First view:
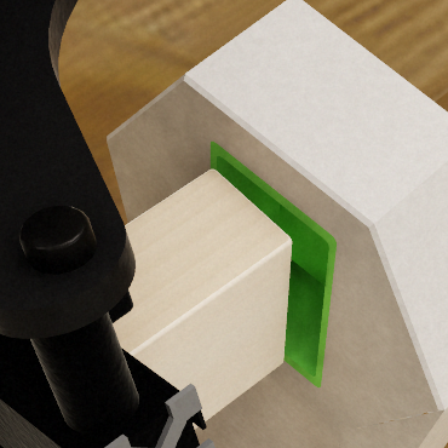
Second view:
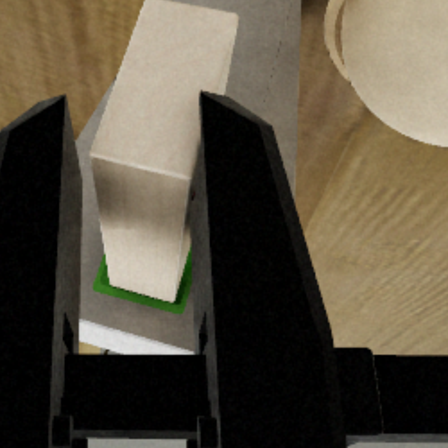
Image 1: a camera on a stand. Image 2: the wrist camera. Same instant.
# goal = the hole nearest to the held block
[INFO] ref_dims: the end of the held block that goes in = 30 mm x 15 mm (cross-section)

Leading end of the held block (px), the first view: [251, 269]
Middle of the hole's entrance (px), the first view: [269, 272]
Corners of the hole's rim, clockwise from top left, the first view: [216, 153], [329, 243], [315, 378], [216, 297]
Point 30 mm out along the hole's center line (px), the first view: [104, 410]
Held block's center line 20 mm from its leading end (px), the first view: [133, 352]
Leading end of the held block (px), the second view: [159, 234]
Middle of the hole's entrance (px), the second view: [159, 228]
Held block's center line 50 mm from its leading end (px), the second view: [165, 117]
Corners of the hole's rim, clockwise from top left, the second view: [141, 158], [218, 175], [180, 305], [98, 283]
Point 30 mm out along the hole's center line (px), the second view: [153, 164]
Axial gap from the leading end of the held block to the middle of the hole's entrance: 3 mm
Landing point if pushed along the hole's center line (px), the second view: [159, 239]
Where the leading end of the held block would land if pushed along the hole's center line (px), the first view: [265, 257]
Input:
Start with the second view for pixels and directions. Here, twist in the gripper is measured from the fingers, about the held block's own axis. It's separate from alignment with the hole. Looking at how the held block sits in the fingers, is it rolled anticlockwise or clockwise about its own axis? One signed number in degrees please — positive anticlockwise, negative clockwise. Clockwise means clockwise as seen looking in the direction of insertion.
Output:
-17
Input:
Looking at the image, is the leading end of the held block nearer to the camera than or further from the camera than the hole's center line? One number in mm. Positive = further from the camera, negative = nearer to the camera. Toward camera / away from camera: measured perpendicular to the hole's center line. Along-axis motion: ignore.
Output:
-3
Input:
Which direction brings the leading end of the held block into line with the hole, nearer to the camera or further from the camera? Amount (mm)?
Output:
Further, 3 mm
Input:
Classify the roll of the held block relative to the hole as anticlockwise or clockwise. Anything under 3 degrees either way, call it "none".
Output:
none
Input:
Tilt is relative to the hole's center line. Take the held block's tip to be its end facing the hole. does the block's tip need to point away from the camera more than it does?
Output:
no
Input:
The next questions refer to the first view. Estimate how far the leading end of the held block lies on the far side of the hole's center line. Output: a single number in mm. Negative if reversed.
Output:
-2
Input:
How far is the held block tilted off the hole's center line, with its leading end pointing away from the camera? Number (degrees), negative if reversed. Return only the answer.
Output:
-1
